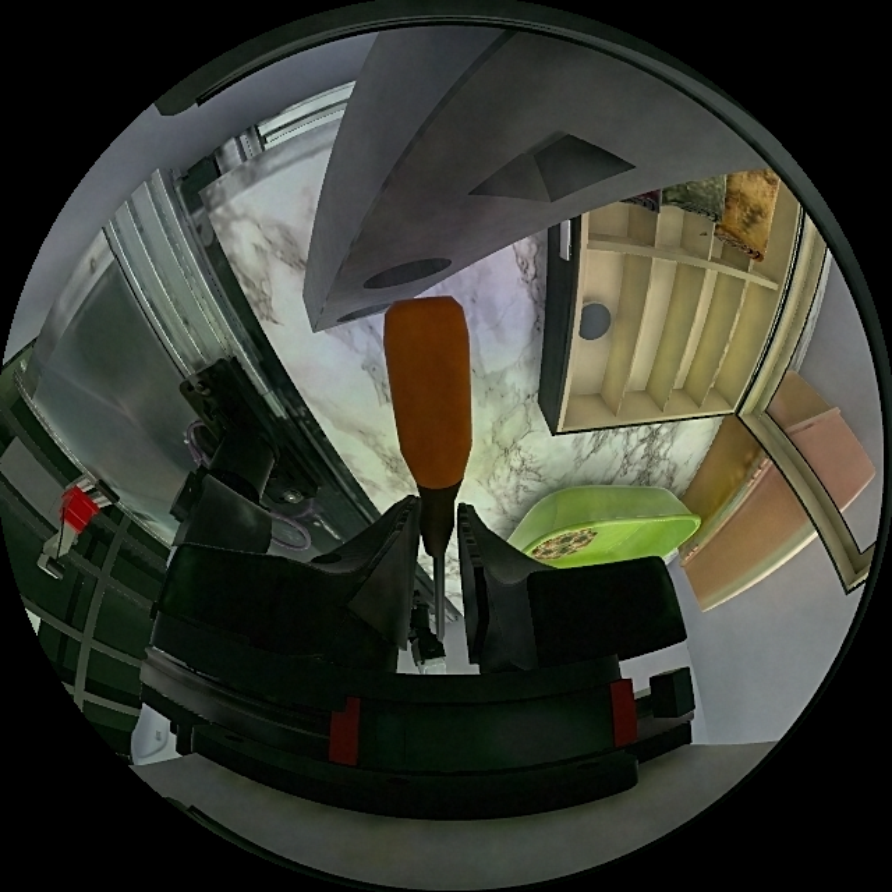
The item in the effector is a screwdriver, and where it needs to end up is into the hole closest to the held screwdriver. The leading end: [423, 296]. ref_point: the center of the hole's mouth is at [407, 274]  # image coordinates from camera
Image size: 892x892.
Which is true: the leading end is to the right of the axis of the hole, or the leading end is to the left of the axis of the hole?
Right
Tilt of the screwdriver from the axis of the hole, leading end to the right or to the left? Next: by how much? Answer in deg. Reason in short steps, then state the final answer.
Leading end at [423, 296]
50 mm back along its center line: [431, 439]
If it were straight, that would be at [462, 441]
The difference has a component of 30.4 px to the left
At about 2.83 px/mm, that's 30.4 / 2.83 = 10.7 mm
Its tail end leans asin(10.7 / 50) = 12° that way, so its leading end points to the right
Final answer: Right, 12 degrees
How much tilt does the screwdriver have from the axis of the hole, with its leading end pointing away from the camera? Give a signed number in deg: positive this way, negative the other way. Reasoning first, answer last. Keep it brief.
If it were straight, the screwdriver would be seen about 82° from end-on
It's seen about 90° from end-on
Its tail end leans 90 - 82 = 8° further from the camera, so its leading end points nearer to the camera
Final answer: -8
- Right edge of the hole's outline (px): [452, 262]
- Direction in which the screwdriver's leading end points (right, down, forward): [-0.04, -0.89, -0.46]
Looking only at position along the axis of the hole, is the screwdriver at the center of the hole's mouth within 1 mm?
No
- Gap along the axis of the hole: 10.5 mm
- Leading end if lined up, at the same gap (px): [415, 302]
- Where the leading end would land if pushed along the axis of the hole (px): [414, 266]
